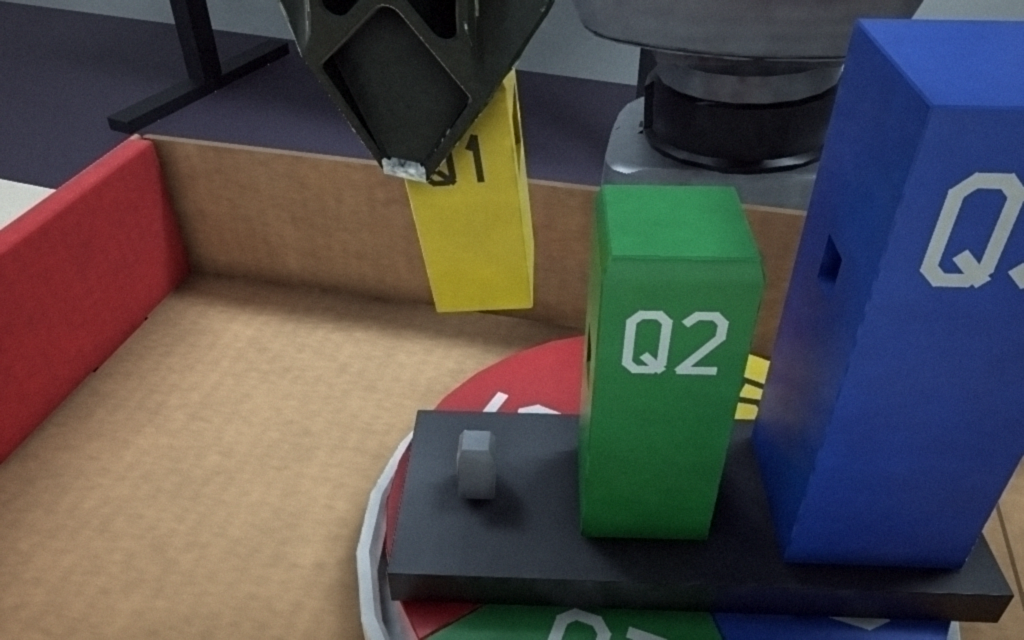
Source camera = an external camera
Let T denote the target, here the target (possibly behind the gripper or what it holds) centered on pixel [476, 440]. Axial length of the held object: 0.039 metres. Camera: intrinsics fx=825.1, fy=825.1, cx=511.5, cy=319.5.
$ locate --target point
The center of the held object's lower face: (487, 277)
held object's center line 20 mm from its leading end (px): (468, 170)
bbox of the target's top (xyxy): [458, 427, 493, 452]
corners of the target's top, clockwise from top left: (461, 427), (493, 428), (491, 452), (458, 451)
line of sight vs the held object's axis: 46 deg
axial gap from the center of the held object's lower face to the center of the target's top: 3.6 cm
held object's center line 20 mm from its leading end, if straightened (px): (484, 156)
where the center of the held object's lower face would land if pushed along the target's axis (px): (491, 443)
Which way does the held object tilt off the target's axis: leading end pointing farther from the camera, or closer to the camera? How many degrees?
farther, 9 deg
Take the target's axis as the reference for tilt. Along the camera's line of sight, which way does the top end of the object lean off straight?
Toward the camera
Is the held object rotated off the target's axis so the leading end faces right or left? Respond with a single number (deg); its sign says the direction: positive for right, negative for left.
6
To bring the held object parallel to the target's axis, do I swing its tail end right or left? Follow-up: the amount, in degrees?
right, 6 deg
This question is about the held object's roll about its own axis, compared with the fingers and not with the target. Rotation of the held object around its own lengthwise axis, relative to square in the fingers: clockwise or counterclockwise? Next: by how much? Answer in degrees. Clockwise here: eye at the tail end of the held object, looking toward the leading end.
counterclockwise, 9 deg
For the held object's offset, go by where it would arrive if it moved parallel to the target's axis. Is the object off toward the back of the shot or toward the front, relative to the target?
Toward the front
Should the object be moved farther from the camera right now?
Yes
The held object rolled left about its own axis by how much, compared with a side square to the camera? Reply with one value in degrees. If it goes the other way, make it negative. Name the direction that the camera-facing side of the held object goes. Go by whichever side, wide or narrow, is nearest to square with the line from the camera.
10
